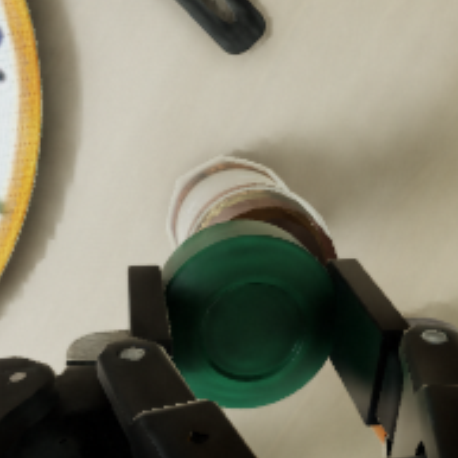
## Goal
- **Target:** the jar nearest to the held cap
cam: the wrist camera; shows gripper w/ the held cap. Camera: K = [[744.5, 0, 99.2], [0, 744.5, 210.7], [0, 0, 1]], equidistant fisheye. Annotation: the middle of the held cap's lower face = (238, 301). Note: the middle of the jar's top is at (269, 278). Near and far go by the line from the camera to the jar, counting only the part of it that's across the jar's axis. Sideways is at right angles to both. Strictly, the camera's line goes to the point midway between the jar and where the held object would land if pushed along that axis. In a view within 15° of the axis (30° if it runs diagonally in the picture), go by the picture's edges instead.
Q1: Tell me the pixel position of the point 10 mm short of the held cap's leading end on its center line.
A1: (245, 317)
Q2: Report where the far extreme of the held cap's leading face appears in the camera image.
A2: (274, 365)
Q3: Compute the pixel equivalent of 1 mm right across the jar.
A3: 4.1
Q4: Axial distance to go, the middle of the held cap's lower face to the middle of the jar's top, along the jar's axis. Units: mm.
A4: 4.0 mm
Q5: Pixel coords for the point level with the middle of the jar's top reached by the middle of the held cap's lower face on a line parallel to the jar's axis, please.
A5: (236, 296)
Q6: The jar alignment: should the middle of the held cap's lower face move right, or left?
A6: Right
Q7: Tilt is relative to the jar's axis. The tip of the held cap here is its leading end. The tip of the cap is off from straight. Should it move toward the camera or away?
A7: away
